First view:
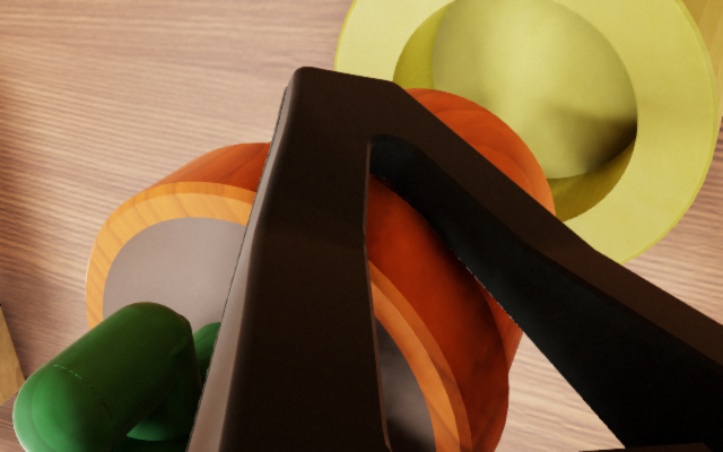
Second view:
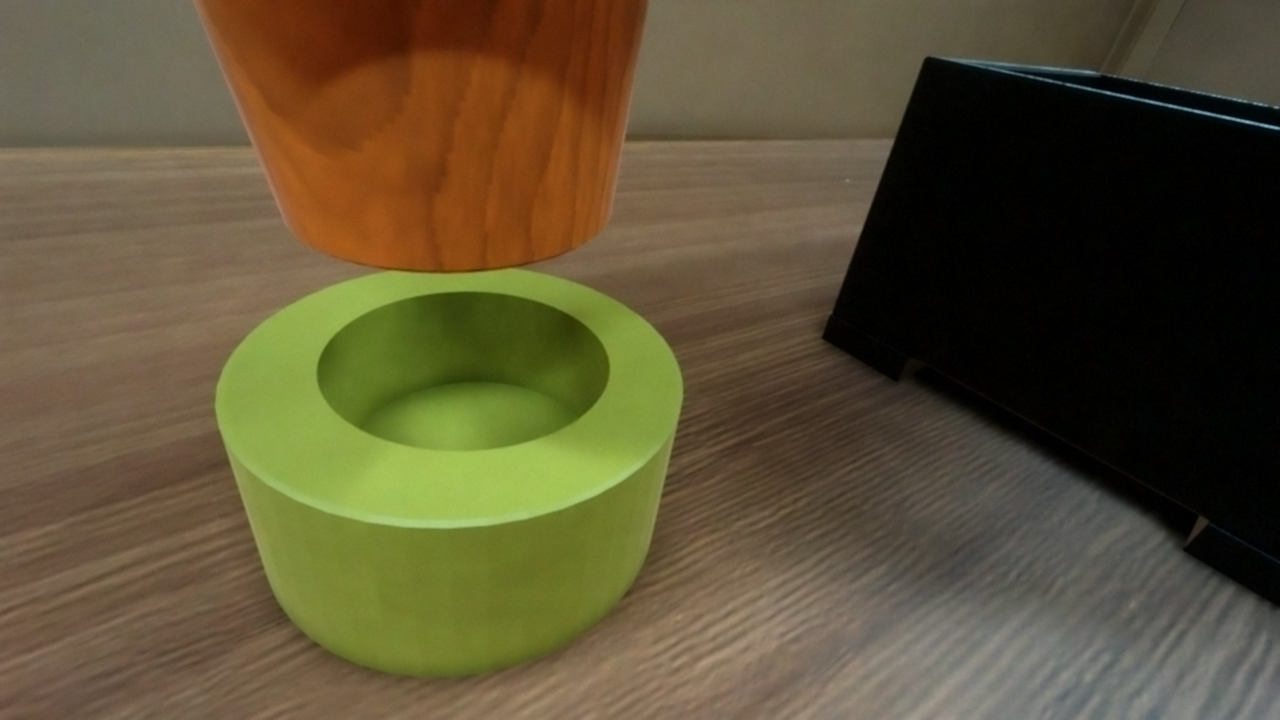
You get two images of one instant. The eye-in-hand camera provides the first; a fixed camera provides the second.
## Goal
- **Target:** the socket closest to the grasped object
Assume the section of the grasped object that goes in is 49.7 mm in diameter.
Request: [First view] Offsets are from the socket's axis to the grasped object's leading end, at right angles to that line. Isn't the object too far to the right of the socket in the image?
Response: No
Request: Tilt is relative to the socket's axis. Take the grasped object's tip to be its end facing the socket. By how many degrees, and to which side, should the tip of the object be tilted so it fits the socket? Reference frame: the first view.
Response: 3.3° to the left
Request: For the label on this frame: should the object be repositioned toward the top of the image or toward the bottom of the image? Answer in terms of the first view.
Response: Top
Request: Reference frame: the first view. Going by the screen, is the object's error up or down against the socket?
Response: The error is down on the screen.
